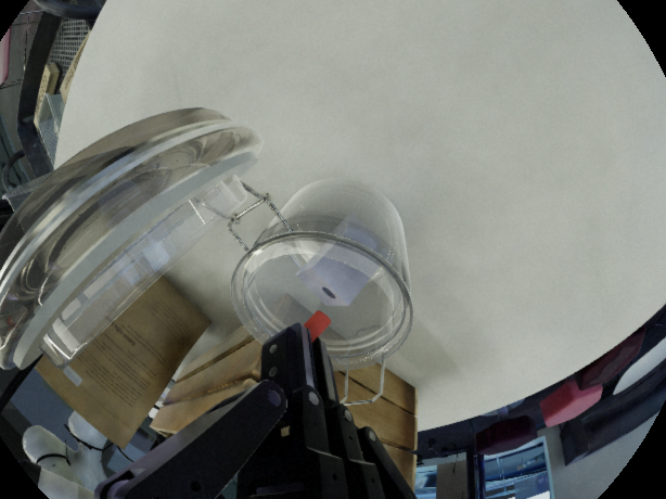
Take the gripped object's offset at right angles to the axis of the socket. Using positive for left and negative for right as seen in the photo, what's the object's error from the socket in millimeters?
-6.4 mm
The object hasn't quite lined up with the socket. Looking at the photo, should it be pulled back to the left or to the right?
It should be pulled back to the left.
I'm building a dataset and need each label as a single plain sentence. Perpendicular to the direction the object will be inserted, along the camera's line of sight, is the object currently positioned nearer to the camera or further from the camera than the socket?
It is positioned nearer to the camera.
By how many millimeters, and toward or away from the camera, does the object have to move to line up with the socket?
15.4 mm away from the camera.
